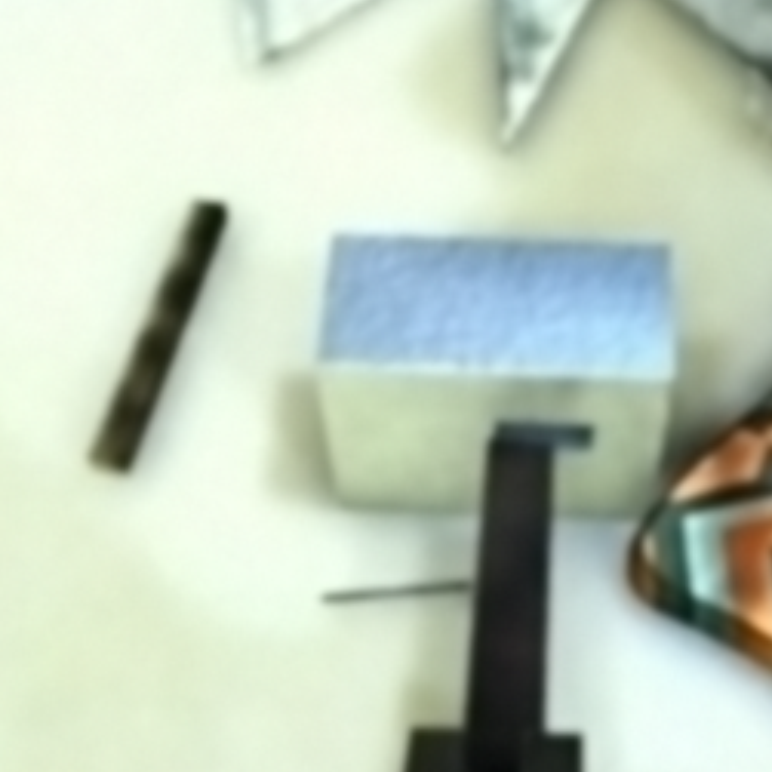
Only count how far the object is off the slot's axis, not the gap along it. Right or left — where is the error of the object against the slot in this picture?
Left

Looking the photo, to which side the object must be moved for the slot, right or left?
Right

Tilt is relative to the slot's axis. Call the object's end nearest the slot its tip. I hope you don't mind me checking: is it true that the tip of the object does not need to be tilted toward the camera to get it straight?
No

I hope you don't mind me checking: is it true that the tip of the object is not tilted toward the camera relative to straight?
Yes

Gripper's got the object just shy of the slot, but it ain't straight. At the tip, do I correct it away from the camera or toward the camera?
Toward

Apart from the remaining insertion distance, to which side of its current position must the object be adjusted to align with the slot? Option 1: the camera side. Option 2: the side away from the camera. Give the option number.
2

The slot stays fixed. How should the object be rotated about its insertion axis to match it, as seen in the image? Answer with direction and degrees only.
counterclockwise 11 degrees

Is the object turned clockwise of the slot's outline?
Yes.
